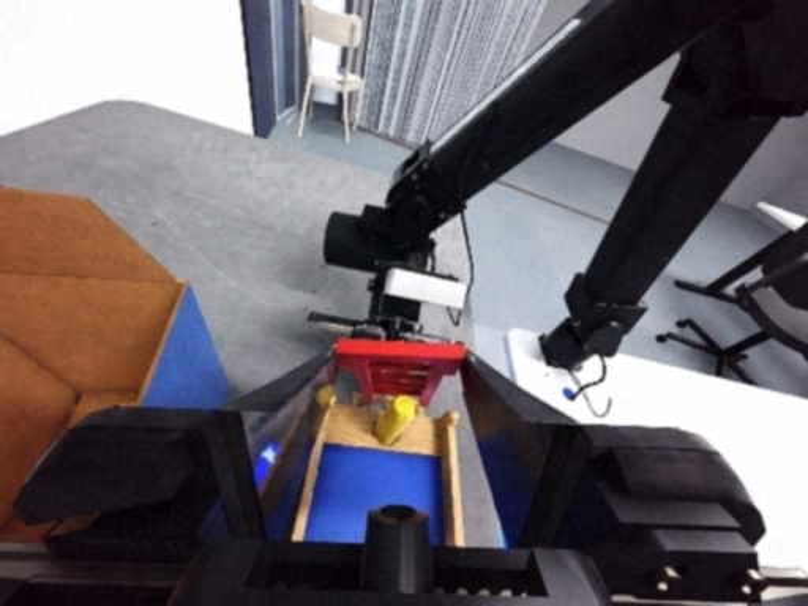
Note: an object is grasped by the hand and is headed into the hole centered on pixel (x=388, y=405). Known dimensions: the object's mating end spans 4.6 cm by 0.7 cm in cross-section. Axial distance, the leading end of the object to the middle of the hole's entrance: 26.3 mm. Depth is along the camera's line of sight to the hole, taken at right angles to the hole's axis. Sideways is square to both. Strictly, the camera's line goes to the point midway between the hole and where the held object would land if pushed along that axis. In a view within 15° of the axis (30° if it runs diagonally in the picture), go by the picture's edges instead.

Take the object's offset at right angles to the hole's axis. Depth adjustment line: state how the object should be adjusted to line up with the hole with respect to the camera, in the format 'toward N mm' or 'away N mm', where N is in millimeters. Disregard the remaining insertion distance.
away 7 mm
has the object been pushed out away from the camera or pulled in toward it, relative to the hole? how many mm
pulled in toward the camera, 7 mm
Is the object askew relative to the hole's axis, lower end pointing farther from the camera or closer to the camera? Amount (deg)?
15° farther
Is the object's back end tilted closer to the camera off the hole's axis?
yes
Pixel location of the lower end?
(396, 402)
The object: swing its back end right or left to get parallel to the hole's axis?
right
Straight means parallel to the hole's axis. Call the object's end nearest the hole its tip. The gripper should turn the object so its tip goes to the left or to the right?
So the tip goes to the left.
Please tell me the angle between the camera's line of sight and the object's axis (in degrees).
13
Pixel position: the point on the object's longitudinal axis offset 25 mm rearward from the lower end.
(397, 393)
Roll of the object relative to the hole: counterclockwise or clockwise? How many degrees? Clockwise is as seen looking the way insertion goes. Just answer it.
2° counterclockwise
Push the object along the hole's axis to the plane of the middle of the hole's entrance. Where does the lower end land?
(388, 415)
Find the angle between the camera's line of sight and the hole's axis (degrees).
25
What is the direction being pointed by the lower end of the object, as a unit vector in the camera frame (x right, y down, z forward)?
[-0.04, 0.53, 0.85]
